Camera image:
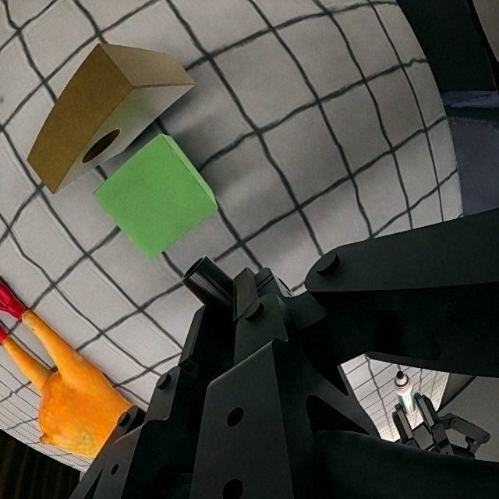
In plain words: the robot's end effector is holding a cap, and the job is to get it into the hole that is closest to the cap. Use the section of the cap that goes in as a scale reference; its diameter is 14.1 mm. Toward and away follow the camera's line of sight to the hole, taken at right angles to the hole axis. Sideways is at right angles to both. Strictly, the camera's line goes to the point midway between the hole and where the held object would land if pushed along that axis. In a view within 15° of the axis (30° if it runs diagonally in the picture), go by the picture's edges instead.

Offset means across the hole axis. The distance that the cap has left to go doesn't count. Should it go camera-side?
No.
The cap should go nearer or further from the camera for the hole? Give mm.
Further, 4.6 mm.
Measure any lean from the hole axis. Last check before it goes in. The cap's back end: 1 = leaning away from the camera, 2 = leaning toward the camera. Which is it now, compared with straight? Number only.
2
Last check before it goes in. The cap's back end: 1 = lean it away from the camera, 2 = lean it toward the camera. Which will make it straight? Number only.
1
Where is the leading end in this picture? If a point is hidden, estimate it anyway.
[193, 267]
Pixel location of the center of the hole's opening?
[101, 146]
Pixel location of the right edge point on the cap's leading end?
[206, 254]
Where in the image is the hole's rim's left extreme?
[82, 163]
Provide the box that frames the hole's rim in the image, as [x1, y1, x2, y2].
[81, 129, 120, 163]
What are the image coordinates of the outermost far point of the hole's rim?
[103, 150]
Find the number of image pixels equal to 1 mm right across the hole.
2.9
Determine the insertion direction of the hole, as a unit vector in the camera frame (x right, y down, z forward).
[-0.56, -0.70, -0.45]
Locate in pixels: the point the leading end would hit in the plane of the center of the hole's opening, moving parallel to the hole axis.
[90, 151]
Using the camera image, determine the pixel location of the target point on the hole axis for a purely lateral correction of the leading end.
[197, 257]
